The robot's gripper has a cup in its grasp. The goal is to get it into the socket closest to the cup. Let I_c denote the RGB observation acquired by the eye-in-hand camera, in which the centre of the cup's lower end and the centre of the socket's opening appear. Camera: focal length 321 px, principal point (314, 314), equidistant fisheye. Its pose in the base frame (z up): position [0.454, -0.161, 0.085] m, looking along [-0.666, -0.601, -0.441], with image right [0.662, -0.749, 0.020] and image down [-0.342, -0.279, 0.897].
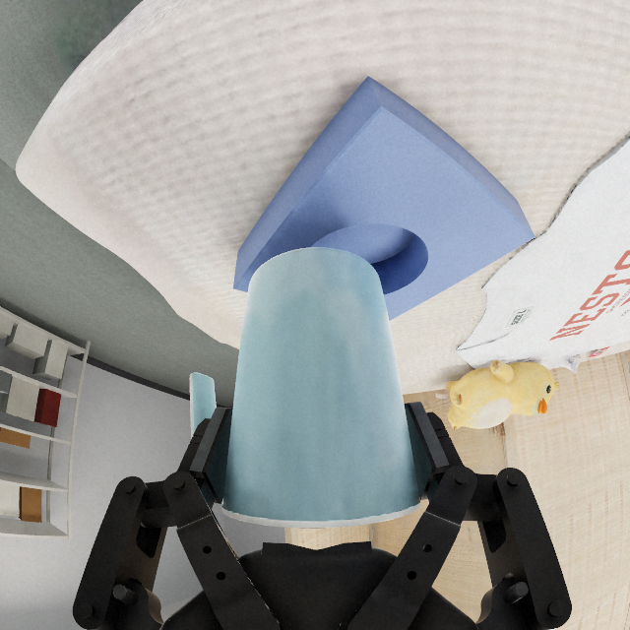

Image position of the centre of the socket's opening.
(365, 267)

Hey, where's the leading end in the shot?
(314, 284)

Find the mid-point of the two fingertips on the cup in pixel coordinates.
(318, 415)

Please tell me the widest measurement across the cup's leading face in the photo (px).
124 px

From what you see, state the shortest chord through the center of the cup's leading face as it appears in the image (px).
69 px

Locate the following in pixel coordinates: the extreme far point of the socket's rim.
(363, 298)

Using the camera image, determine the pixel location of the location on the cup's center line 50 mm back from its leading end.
(317, 382)

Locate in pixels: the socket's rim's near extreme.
(366, 223)

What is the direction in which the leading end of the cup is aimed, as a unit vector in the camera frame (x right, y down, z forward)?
[-0.03, -0.89, 0.46]

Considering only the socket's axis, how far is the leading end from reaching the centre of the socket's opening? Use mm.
19.8 mm

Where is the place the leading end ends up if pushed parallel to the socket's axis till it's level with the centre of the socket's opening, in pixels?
(313, 253)

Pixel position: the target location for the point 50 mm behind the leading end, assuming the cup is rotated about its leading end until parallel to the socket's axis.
(316, 382)

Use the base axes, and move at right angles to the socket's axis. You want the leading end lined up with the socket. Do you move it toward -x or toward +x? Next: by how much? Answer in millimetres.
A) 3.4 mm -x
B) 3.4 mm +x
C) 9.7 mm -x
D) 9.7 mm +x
D

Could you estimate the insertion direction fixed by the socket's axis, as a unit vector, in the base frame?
[0.00, 0.00, -1.00]

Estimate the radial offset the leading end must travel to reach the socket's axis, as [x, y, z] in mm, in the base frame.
[9.7, -31.1, 0.0]

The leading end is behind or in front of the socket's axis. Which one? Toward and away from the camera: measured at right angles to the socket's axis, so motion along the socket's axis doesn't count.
In front

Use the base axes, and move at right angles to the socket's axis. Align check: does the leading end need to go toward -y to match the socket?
Yes
